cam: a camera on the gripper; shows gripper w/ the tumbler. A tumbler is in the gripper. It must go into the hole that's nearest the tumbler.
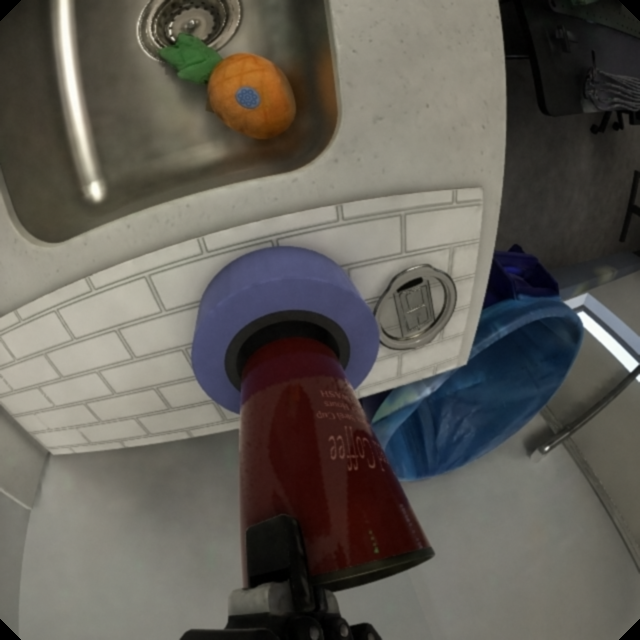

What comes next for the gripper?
Shift the tumbler 0.0061 m to the near side. Then slide it straight in.
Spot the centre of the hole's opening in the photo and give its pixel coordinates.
(288,363)
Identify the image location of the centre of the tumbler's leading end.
(291,374)
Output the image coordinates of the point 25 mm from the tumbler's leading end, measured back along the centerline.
(296,401)
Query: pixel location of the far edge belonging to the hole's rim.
(296,396)
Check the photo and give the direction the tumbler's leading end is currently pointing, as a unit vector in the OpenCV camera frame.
[-0.21, -0.56, 0.80]
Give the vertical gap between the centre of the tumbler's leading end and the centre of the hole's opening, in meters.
0.0057
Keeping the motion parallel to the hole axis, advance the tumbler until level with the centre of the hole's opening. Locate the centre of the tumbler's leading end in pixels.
(289,369)
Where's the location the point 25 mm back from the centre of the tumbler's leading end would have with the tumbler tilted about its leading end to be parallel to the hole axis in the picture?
(297,402)
